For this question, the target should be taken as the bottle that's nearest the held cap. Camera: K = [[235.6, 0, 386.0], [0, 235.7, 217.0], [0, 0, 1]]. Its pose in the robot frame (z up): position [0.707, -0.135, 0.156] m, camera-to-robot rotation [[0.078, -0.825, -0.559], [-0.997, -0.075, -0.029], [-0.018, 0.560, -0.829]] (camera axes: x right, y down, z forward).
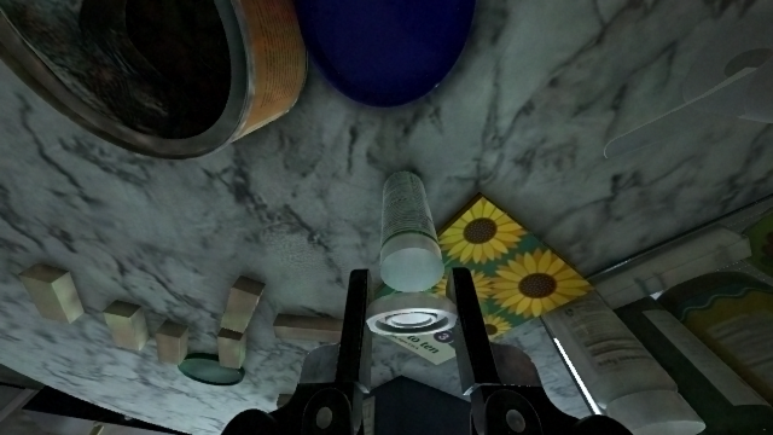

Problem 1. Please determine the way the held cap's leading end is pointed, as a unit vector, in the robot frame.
[0.28, 0.06, -0.96]
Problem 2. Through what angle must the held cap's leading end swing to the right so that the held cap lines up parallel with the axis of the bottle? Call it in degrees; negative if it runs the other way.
0
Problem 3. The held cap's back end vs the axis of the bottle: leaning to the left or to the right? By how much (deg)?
0°
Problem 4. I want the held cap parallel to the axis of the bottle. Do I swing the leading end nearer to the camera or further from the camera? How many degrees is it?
16° further
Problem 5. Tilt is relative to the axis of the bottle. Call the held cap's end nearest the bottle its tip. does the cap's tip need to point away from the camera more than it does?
yes
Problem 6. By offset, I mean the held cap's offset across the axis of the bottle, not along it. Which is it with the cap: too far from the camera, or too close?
Too close to the camera, 2.3 mm.
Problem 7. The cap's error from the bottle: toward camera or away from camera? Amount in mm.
Toward camera, 2.3 mm.
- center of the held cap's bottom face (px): (410, 307)
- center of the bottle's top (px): (411, 272)
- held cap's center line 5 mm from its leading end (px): (411, 321)
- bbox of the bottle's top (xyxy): [379, 247, 444, 293]
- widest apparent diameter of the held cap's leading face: 85 px
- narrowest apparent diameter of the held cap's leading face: 29 px
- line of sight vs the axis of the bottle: 47°
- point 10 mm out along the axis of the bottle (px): (413, 290)
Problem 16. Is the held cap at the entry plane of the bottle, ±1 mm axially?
no
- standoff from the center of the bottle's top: 0.0198 m
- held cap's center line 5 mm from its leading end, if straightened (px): (411, 320)
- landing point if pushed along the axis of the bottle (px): (407, 268)
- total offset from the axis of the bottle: 0.0030 m
